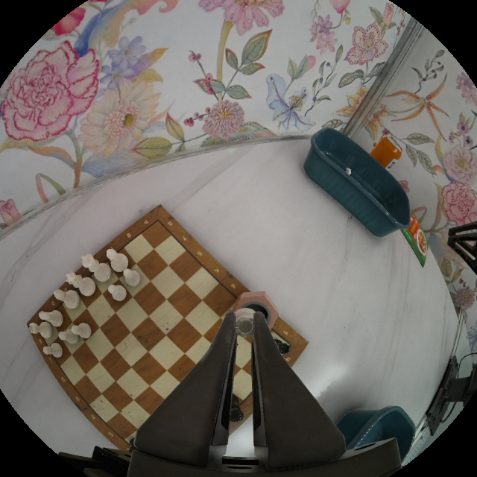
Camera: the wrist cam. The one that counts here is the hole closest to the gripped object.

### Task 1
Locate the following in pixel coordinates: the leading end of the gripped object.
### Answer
(245, 321)
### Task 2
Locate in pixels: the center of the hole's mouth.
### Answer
(254, 317)
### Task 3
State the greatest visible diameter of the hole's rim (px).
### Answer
28
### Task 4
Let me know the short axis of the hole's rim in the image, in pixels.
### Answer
26
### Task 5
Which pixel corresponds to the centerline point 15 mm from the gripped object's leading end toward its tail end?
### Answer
(245, 324)
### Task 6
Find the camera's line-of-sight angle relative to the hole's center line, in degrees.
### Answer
19.5
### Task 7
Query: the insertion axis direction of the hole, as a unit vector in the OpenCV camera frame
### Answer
[0.14, 0.07, 0.99]
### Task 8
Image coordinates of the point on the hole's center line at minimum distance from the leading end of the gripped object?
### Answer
(250, 335)
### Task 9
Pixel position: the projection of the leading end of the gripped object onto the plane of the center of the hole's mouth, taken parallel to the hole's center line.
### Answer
(250, 306)
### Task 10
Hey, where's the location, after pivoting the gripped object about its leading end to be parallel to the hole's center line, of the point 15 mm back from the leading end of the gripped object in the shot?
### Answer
(242, 331)
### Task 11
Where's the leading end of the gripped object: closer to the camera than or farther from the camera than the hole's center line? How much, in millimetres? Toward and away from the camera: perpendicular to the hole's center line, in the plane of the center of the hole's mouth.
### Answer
8.3 mm closer
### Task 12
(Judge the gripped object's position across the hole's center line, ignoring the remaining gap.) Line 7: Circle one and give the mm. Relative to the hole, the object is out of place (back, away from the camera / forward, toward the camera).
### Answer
Forward, toward the camera, 8.3 mm
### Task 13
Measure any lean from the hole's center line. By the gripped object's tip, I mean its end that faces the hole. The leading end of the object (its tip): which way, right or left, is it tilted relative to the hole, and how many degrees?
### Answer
Left, 2.7°
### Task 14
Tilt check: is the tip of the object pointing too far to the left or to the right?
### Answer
left
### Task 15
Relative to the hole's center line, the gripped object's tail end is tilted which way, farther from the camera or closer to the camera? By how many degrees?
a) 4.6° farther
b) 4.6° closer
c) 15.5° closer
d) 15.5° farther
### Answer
c
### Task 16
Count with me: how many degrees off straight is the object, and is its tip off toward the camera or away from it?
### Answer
15.5 degrees, away from the camera.
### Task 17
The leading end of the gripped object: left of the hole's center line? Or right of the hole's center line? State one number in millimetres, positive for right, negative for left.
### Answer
-5.3
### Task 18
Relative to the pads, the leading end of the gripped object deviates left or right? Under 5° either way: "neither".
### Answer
neither
